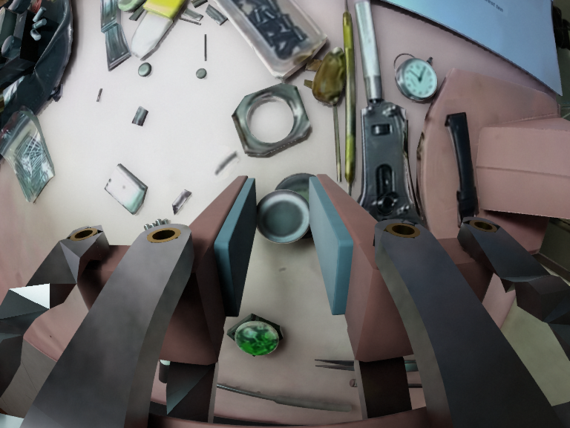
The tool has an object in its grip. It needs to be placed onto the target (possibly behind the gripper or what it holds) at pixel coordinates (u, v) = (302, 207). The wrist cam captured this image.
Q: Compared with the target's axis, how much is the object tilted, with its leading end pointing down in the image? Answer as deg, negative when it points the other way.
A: -7

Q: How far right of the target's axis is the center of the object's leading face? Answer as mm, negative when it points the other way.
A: -9.7

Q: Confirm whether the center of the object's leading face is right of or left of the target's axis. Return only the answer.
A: Left

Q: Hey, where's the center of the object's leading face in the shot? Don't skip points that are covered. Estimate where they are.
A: (283, 216)

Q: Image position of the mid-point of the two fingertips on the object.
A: (282, 201)

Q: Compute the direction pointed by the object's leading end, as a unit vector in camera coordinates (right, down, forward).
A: [-0.02, -0.34, 0.94]

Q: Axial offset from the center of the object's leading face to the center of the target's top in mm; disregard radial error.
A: Unclear when looking along the axis: roughly 13 to 27 mm. A look from the side would help.

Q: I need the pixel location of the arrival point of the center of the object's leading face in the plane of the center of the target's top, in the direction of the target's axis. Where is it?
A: (282, 207)
